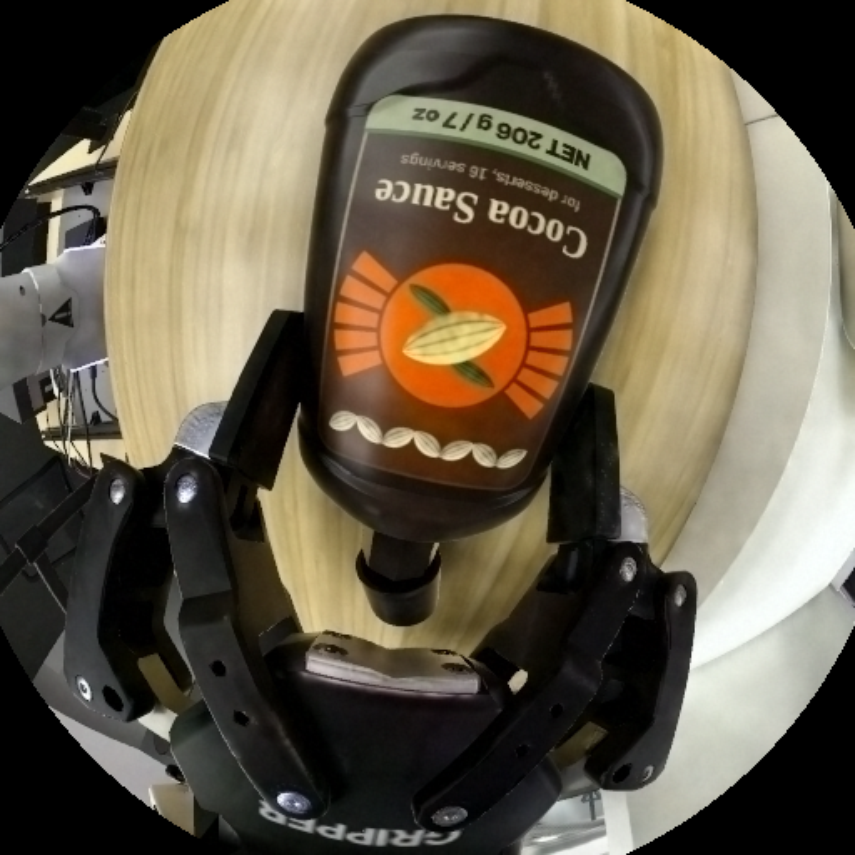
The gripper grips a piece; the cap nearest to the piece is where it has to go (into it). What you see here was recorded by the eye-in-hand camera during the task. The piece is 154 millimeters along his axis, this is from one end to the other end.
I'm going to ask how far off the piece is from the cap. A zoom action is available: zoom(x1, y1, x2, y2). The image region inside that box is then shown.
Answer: zoom(160, 320, 500, 660)
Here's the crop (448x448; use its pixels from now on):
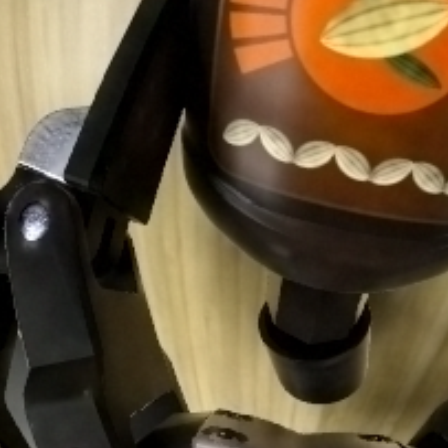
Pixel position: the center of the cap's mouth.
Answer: x=313, y=316
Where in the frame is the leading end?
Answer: x=313, y=305
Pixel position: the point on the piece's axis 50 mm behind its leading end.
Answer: x=353, y=146
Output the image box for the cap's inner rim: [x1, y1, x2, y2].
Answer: [264, 282, 363, 355]
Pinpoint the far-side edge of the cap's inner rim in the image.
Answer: x=309, y=282
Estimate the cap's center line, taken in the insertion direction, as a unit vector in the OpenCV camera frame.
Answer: [0.04, 0.90, 0.43]
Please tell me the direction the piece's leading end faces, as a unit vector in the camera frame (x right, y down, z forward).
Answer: [-0.21, 0.86, 0.46]
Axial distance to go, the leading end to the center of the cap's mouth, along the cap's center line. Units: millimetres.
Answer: 4.3 mm
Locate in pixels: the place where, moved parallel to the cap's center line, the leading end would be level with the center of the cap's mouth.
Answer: x=315, y=316
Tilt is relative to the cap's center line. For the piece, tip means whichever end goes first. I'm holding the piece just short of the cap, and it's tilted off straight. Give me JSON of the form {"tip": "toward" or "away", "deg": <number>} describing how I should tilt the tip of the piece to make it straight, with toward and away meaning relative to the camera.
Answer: {"tip": "toward", "deg": 5.3}
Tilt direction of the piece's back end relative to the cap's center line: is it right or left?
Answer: right
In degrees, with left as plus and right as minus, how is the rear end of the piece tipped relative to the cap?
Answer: -13.8°
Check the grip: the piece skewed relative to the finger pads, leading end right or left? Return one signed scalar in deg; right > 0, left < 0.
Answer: 0.6
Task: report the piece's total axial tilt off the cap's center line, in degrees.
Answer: 14.8°
